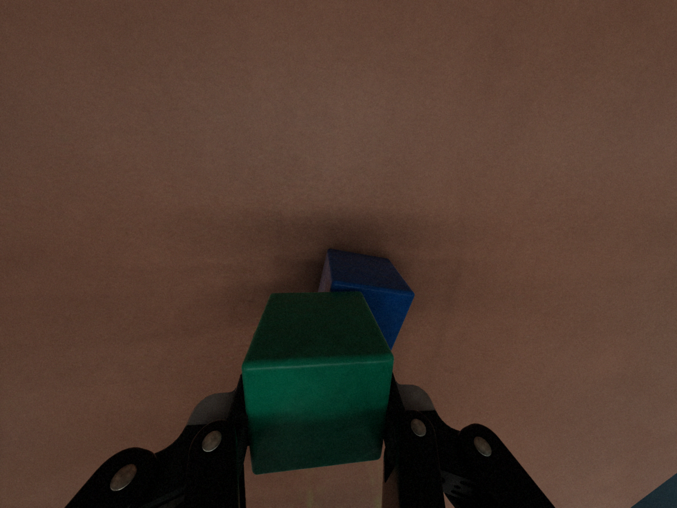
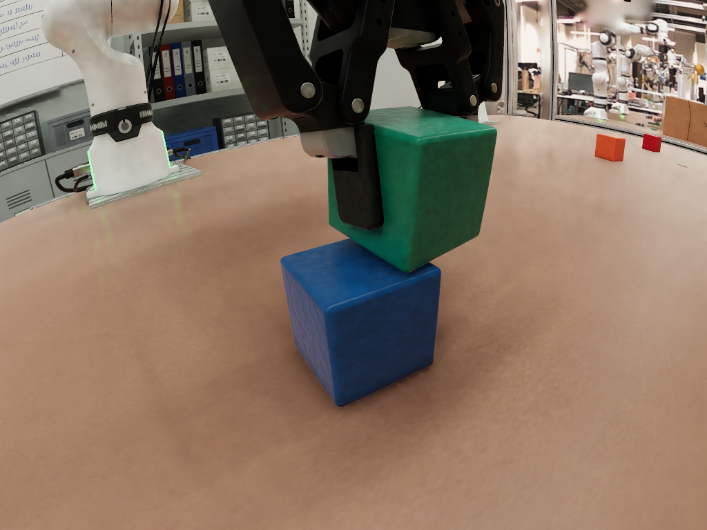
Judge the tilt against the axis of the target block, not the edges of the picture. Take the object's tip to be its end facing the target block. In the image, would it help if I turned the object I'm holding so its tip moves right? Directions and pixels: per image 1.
Yes
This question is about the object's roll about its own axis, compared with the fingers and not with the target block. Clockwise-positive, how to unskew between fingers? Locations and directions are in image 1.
+3°
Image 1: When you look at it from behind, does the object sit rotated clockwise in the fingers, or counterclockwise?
counterclockwise
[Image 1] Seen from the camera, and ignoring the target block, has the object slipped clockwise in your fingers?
No
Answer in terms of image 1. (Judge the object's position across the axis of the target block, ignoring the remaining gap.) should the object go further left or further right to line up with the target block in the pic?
further right
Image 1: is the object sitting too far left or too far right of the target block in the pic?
too far left
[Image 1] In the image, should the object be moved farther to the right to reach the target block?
Yes
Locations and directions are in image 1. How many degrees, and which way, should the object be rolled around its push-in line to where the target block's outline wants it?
10° clockwise.
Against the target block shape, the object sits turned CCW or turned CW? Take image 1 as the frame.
CCW
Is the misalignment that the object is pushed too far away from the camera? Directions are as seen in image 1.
No
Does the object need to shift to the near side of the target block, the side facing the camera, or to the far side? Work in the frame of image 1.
far
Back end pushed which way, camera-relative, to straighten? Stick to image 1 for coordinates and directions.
Away from the camera.
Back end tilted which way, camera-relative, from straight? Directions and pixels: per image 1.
Toward the camera.
